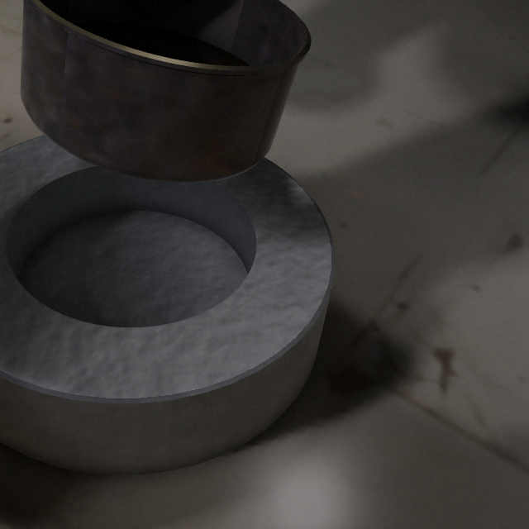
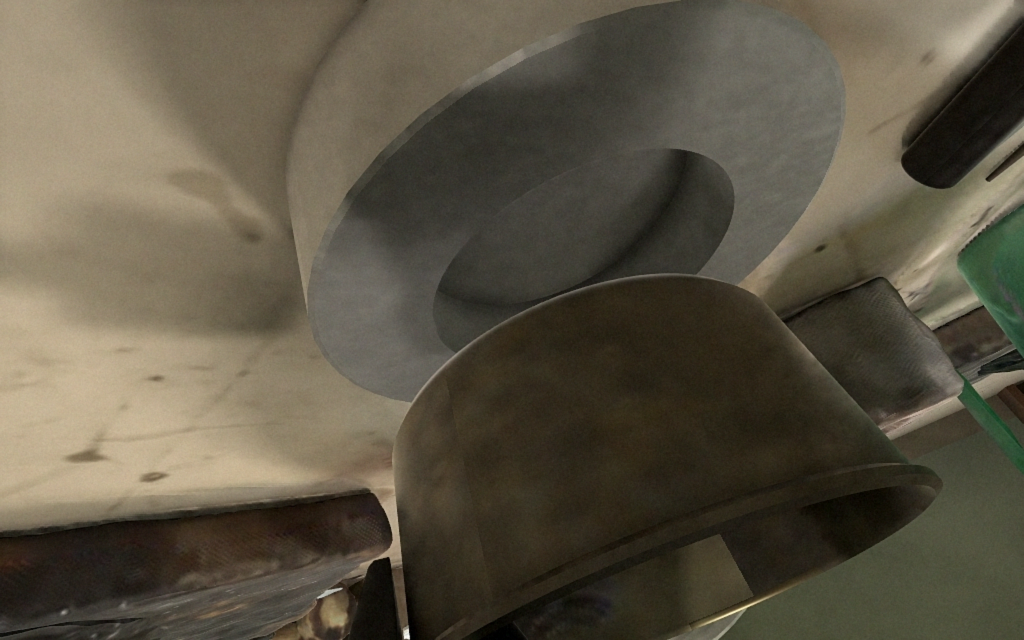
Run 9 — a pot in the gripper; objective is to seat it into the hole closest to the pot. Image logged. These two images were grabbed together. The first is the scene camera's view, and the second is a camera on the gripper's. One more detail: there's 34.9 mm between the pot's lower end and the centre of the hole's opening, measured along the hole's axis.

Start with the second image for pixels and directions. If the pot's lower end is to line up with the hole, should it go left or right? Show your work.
Leading end at [585, 409], hole at [586, 279]
Gap along the axis ≈ 34.9 mm
Pushed straight in, it lands at [526, 280]
Its miss has a component of 53.6 px left
Scale that way ≈ 4.0 px/mm
Offset = 53.6 / 4.0 = 13.4 mm
Answer: right

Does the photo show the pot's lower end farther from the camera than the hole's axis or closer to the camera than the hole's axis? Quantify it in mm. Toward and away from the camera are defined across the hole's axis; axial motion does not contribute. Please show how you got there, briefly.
The second image: leading end at [585, 409], hole at [586, 279]
The first image: leading end at [149, 117], hole at [134, 235]
Let g be the gap along the axis, d the offset away from the second image's camera, and s the offset to the right in the second image
s ≈ -13.4 mm
In the second image it looks 23.7 mm out along the axis: 0.87 g + 0.49 d + 0.03 s = 23.7
In the first image it looks 5.5 mm across the axis (right is positive): -0.9 d + 0.44 s = 5.5
Solving: g = 34.8 mm, d = -12.7 mm
Answer: closer, 12.7 mm

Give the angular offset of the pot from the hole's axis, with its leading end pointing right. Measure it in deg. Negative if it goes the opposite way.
0

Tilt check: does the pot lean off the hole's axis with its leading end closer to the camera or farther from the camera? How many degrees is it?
farther, 11 degrees
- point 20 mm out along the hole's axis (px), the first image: [133, 188]
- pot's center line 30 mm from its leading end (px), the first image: [166, 28]
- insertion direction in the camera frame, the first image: [-0.10, 0.72, 0.68]
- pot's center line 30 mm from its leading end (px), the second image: [648, 555]
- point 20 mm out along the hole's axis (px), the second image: [619, 343]
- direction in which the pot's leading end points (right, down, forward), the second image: [-0.27, -0.72, 0.64]
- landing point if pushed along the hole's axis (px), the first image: [149, 202]

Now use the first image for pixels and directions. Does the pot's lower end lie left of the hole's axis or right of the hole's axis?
right
